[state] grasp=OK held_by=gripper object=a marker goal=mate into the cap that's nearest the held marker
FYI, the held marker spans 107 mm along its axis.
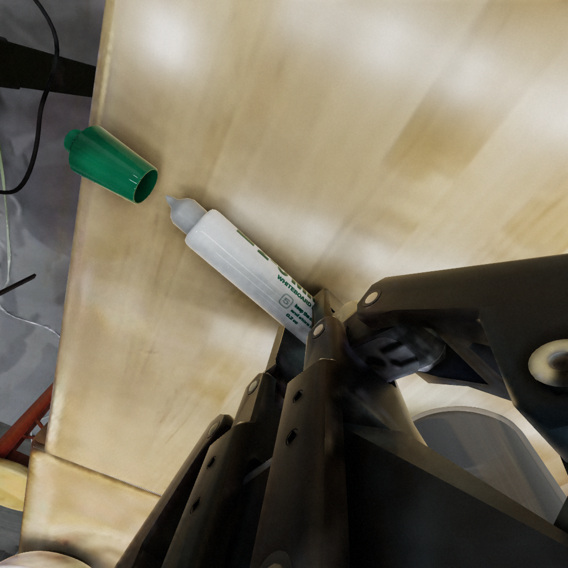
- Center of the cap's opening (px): [146, 186]
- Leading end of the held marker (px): [166, 196]
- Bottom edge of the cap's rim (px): [136, 202]
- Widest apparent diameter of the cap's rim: 37 px
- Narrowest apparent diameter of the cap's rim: 15 px
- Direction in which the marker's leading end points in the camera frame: [-0.72, -0.64, -0.25]
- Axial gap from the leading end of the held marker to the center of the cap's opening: 7.3 mm
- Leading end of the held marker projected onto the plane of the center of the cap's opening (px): [147, 184]

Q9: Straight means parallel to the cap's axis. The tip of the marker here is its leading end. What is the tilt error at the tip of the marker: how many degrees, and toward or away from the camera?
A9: 3° toward the camera

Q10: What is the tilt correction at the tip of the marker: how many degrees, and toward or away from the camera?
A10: 3° away from the camera

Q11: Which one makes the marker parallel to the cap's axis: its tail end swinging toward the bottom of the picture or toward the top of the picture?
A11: Up

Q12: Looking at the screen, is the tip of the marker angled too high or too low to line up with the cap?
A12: Too high

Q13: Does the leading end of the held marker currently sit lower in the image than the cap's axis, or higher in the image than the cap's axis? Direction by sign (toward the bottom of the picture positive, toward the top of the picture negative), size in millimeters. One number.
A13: -1.0

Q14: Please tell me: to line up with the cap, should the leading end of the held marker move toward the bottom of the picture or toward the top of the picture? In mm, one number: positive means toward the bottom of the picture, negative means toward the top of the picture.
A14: 1.0
